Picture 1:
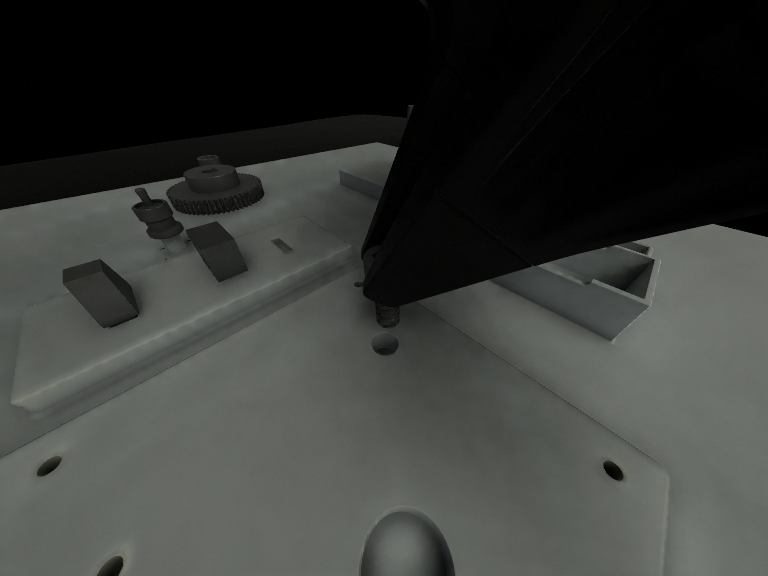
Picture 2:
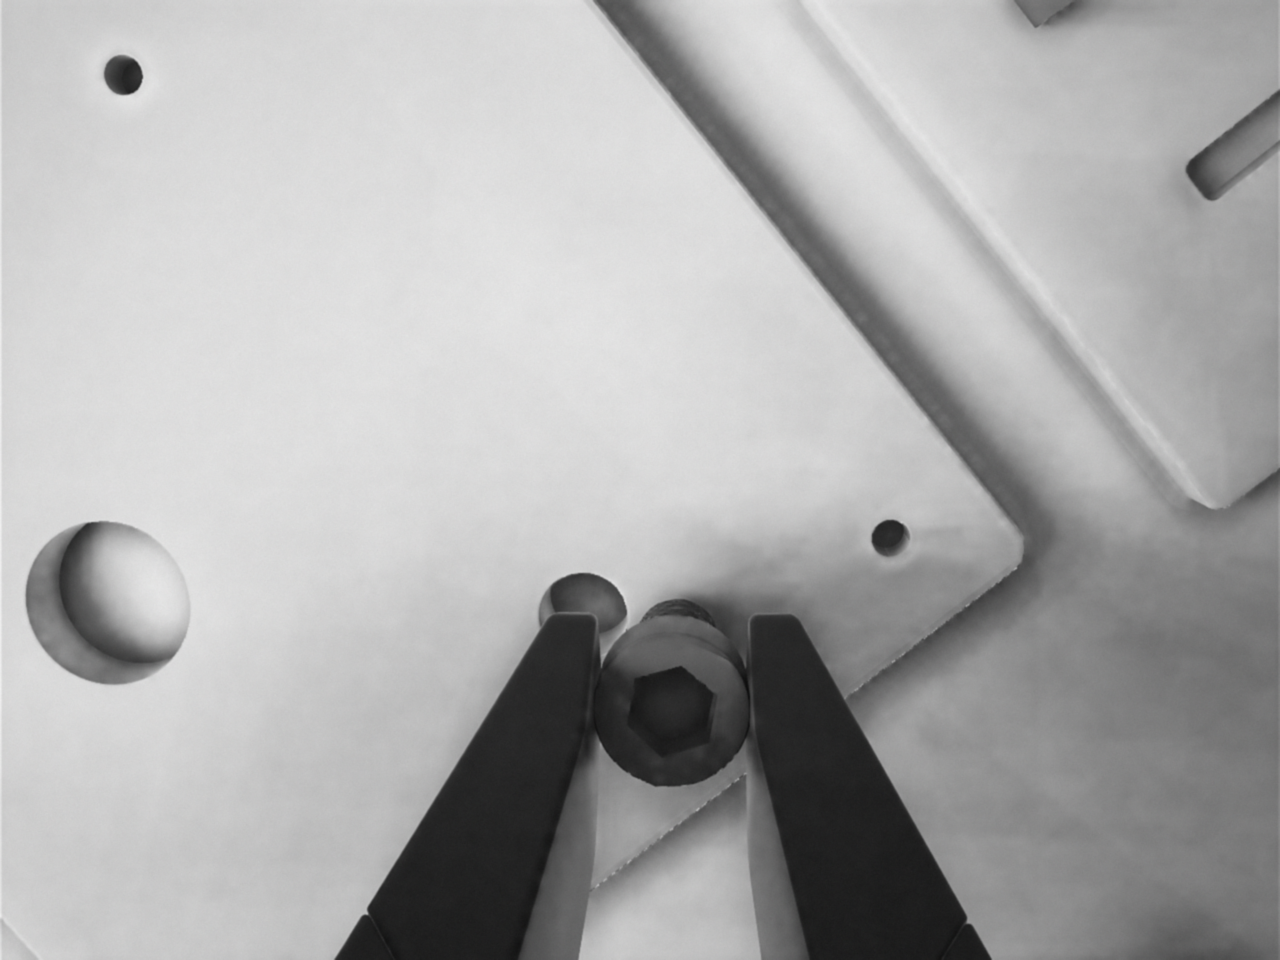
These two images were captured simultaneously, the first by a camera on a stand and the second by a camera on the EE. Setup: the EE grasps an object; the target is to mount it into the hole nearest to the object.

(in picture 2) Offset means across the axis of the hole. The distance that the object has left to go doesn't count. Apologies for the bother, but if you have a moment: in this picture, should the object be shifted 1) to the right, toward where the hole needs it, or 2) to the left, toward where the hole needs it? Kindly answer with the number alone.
2

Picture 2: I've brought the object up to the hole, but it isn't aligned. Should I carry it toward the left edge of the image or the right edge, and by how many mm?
The left edge, 9.7 mm

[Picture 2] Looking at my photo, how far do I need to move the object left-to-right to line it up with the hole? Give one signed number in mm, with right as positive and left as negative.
-9.7 mm

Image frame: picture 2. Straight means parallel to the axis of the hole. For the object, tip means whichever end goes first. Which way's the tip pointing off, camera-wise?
Away from the camera.

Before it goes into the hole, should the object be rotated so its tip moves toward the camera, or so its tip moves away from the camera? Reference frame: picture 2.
It should be rotated so its tip moves toward the camera.

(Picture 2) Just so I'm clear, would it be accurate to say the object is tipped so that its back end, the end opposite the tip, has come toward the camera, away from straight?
Yes
